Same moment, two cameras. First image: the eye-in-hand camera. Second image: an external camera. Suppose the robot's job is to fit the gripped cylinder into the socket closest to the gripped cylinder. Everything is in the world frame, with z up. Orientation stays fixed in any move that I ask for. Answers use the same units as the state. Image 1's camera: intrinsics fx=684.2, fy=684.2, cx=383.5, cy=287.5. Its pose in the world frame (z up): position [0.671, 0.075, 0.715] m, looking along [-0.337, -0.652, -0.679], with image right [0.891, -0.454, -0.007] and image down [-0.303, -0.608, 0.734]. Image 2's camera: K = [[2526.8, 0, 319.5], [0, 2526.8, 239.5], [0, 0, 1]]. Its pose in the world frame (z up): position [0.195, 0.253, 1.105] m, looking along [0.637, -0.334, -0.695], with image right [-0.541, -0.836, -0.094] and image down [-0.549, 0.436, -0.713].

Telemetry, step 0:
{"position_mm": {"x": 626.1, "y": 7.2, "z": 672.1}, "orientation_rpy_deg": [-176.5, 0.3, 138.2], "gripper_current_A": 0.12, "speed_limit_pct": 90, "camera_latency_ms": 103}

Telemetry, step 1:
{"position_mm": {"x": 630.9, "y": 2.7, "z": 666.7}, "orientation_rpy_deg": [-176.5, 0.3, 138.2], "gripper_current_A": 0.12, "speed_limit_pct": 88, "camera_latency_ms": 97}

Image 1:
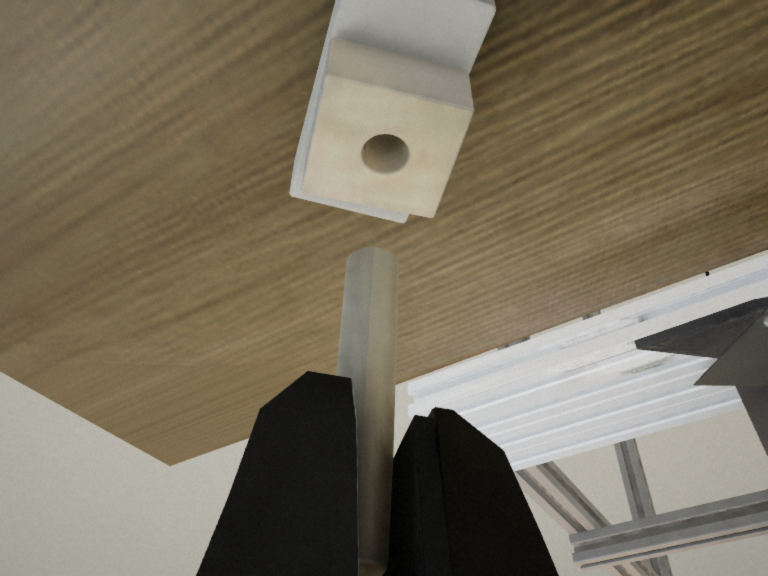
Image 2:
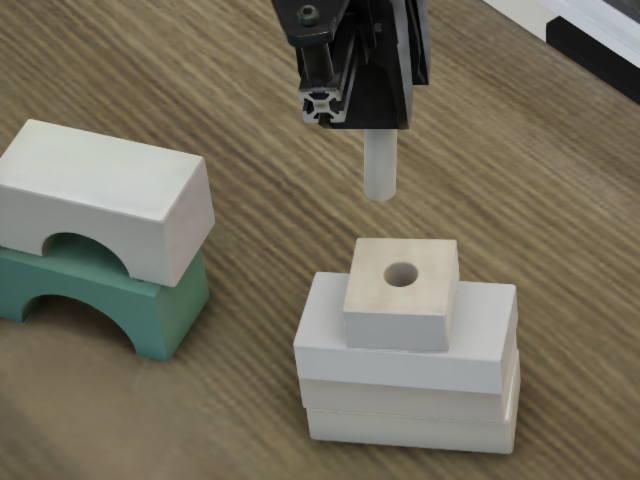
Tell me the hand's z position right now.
666.7
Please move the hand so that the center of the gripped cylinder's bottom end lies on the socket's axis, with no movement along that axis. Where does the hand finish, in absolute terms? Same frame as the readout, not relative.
{"x": 631.0, "y": -1.3, "z": 666.7}
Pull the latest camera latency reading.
97 ms
